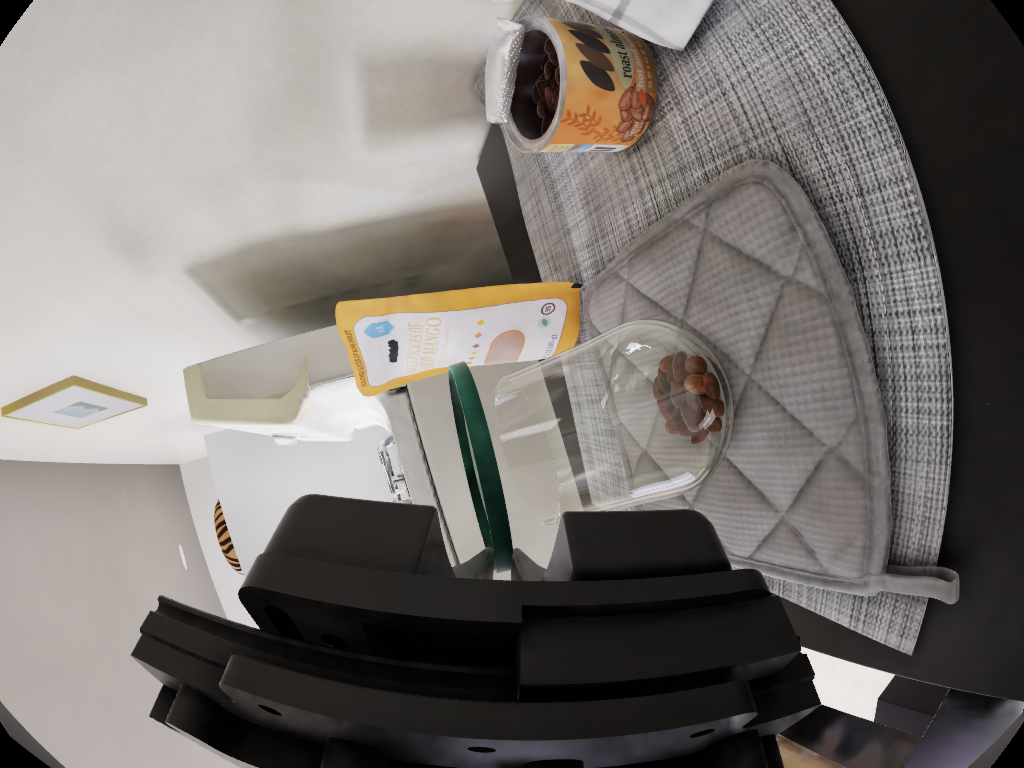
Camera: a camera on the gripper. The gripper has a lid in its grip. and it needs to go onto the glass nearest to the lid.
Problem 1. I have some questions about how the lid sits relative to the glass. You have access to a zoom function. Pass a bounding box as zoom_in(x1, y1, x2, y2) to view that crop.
zoom_in(330, 310, 640, 620)
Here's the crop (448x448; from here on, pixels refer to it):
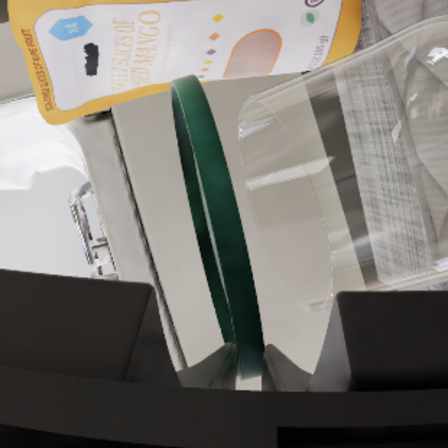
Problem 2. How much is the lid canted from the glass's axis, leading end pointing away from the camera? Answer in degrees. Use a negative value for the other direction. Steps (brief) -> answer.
If it were straight, the lid would be seen about 79° from end-on
It's seen about 85° from end-on
Its rear end leans 85 - 79 = 6° farther from the camera, so its leading end points closer to the camera
Final answer: -6
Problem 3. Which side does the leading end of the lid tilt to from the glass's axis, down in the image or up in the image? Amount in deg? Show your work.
Leading end at [223, 225]
10 mm back along its center line: [189, 232]
If it were straight, that would be at [190, 235]
The difference has a component of 2.9 px up in the image
At about 3.45 px/mm, that's 2.9 / 3.45 = 0.8 mm
Its rear end leans asin(0.8 / 10) = 5° that way, so its leading end points down in the image
Final answer: down, 5°
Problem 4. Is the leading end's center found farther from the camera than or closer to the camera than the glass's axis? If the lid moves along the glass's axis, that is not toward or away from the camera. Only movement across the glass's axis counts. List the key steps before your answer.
Leading end at [223, 225], glass at [277, 206]
Gap along the axis ≈ 18.6 mm
Pushed straight on, it lands at [281, 206]
Its miss has a component of 3.6 px closer to the camera
Scale that way ≈ 0.94 px/mm
Offset = 3.6 / 0.94 = 3.8 mm
Final answer: closer
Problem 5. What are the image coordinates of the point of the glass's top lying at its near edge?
[315, 194]
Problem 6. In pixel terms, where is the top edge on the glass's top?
[242, 98]
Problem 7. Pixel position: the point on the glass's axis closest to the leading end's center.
[220, 225]
